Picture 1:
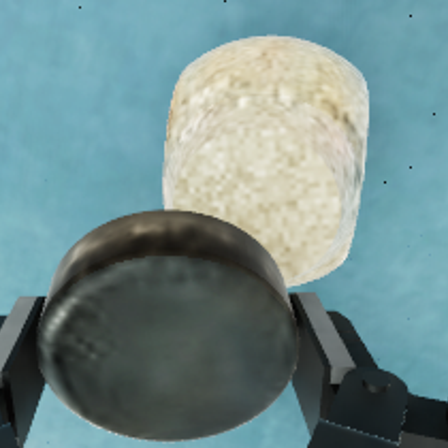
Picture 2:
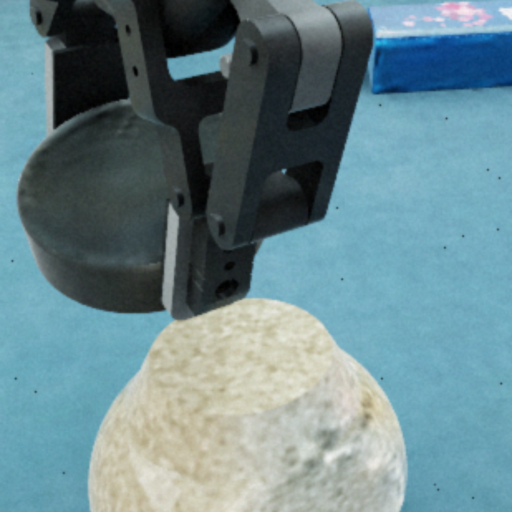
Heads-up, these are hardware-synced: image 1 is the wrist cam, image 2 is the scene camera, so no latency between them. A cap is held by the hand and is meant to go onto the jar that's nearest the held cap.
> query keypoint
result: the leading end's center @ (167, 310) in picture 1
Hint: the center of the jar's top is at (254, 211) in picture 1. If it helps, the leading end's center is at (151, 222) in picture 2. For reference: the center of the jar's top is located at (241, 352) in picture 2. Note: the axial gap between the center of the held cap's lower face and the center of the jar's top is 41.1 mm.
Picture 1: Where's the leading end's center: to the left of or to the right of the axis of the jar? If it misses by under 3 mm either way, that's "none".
left

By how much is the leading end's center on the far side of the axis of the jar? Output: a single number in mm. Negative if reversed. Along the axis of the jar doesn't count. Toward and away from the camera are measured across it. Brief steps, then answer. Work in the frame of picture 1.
Picture 1: leading end at (167, 310), jar at (254, 211)
Picture 2: leading end at (151, 222), jar at (241, 352)
Let g be the gap along the axis, d the offset away from picture 1's camera, and s the offset to the right in picture 1
s ≈ -15.4 mm
In picture 1 it looks 31.5 mm out along the axis: 0.38 g + 0.92 d + 0.11 s = 31.5
In picture 2 it looks 39.0 mm out along the axis: 0.78 g - 0.13 d - 0.62 s = 39.0
Solving: g = 41.0 mm, d = 19.2 mm
Final answer: +19.2

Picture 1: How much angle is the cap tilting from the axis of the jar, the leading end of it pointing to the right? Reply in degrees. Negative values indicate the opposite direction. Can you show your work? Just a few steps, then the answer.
Leading end at (167, 310)
10 mm back along its center line: (167, 336)
If it were straight, that would be at (159, 331)
The difference has a component of 9.2 px to the right
At about 3.83 px/mm, that's 9.2 / 3.83 = 2.4 mm
Its tail end leans asin(2.4 / 10) = 14° that way, so its leading end points to the left
Final answer: -14

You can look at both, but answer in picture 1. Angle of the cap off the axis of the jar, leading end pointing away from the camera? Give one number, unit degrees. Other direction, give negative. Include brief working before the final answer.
Leading end at (167, 310)
10 mm back along its center line: (167, 336)
If it were straight, that would be at (159, 331)
The difference has a component of 3.0 px further from the camera
At about 3.12 px/mm, that's 3.0 / 3.12 = 1.0 mm
Its tail end leans asin(1.0 / 10) = 6° that way, so its leading end points nearer to the camera
Final answer: -6
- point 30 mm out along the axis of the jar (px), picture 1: (245, 251)
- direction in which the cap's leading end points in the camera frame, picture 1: [0.00, -0.55, 0.84]
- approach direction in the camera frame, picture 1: [0.21, -0.41, 0.89]
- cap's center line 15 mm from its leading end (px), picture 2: (142, 185)
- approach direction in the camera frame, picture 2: [-0.02, 0.84, 0.54]
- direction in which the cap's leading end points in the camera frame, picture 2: [-0.03, 0.68, 0.74]
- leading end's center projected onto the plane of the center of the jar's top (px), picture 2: (165, 336)
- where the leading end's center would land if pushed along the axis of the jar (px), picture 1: (194, 247)

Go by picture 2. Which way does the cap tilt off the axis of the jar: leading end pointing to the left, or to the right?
right

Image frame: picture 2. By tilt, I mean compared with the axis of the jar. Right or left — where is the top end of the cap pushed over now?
It is pushed over to the left.
